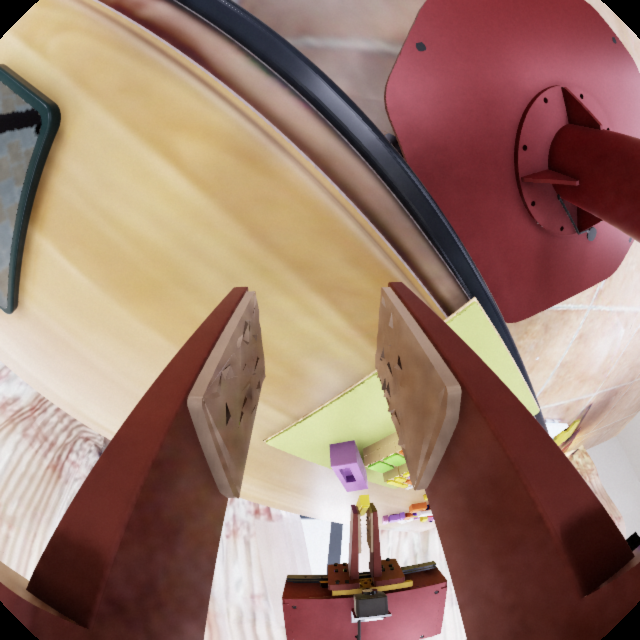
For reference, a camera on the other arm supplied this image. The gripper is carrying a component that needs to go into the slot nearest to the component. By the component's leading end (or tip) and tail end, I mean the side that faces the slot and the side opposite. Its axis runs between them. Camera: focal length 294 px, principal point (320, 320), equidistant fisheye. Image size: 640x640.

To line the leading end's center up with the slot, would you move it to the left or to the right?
left
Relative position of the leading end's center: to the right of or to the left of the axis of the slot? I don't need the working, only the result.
right
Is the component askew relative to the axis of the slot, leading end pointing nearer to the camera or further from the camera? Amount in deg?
nearer, 1°
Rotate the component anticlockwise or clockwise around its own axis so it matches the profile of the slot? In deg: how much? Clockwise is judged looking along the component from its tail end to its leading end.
anticlockwise, 15°
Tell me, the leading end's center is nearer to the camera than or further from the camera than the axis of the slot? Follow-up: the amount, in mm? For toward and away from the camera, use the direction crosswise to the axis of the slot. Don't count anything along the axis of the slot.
Hard to tell from this view: somewhere between 15 mm further and 26 mm further. I'd look again from closer, or from another side.
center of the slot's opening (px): (347, 475)
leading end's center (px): (362, 500)
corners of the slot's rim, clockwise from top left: (338, 469), (349, 467), (356, 481), (346, 482)
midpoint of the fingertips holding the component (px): (363, 509)
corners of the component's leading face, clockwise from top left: (359, 495), (368, 494), (364, 504), (355, 505)
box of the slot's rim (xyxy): [338, 467, 356, 482]
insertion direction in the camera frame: [-0.03, -0.60, 0.80]
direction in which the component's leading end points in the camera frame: [-0.03, -0.62, 0.79]
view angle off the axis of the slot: 68°
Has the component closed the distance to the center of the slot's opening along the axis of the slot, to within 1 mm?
no
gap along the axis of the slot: 18 mm
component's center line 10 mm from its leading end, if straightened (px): (363, 510)
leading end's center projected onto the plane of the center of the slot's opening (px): (359, 482)
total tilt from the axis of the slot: 1°
